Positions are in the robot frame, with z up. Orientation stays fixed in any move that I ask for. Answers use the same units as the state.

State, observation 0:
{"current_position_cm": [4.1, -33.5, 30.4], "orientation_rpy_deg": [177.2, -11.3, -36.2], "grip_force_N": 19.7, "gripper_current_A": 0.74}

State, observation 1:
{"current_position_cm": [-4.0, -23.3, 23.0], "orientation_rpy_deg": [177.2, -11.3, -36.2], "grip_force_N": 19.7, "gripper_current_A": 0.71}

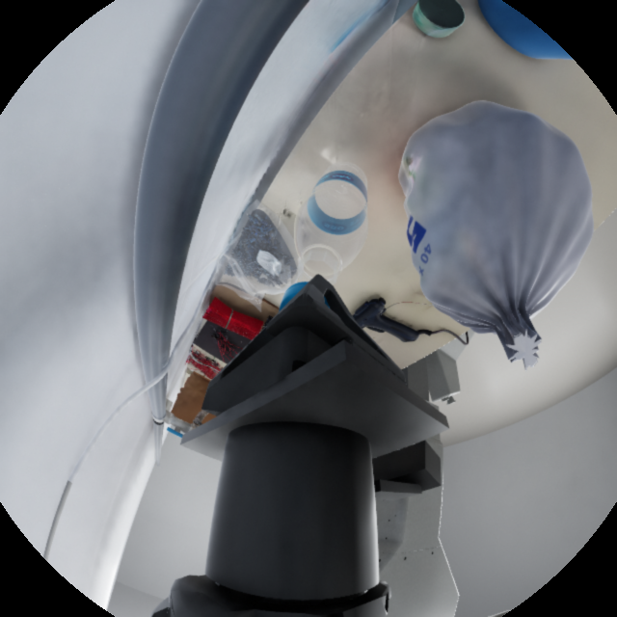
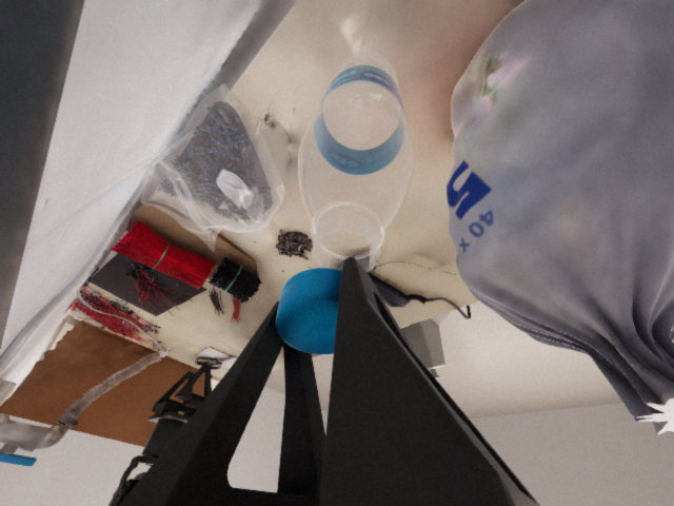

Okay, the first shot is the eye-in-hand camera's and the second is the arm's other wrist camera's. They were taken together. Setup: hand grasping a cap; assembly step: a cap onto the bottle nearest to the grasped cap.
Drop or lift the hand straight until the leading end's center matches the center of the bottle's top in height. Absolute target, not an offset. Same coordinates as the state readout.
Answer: [-4.0, -23.3, 21.7]
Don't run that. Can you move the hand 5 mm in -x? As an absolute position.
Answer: [-4.5, -23.3, 23.0]
